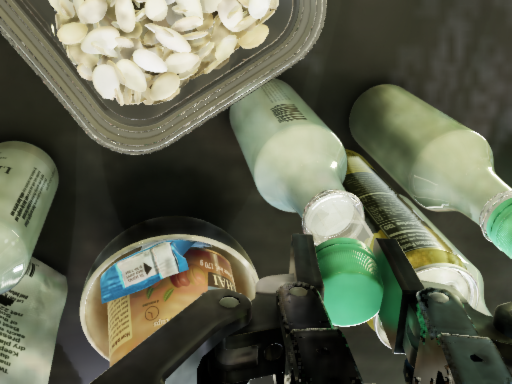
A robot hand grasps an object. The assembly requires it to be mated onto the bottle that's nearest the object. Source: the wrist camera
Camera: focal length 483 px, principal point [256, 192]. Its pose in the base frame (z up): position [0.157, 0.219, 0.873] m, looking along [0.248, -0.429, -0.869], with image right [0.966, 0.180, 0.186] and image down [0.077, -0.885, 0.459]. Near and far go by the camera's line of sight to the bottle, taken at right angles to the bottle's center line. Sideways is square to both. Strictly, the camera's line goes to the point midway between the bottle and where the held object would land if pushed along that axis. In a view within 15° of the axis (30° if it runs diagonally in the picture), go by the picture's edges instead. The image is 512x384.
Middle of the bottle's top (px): [347, 242]
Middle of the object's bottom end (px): [340, 265]
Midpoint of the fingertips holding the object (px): [340, 260]
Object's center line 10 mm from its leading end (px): [344, 283]
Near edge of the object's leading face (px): [325, 240]
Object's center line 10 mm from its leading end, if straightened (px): [350, 282]
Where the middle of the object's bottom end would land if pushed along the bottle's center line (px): [329, 247]
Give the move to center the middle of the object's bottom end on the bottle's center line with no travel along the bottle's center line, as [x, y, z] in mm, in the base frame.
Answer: [6.6, 2.6, 0.0]
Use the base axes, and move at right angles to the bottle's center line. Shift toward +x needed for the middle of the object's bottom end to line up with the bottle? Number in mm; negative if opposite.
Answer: 6.6
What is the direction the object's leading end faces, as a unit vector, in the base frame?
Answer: [0.20, 0.08, -0.98]
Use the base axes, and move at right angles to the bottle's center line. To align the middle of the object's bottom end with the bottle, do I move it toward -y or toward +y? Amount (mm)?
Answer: 2.6 mm +y
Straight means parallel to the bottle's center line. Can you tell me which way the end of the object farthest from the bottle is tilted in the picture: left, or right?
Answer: Left
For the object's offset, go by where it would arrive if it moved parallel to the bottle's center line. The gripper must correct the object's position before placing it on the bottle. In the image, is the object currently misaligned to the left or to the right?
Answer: To the left
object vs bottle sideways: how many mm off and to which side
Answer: 6.7 mm, left
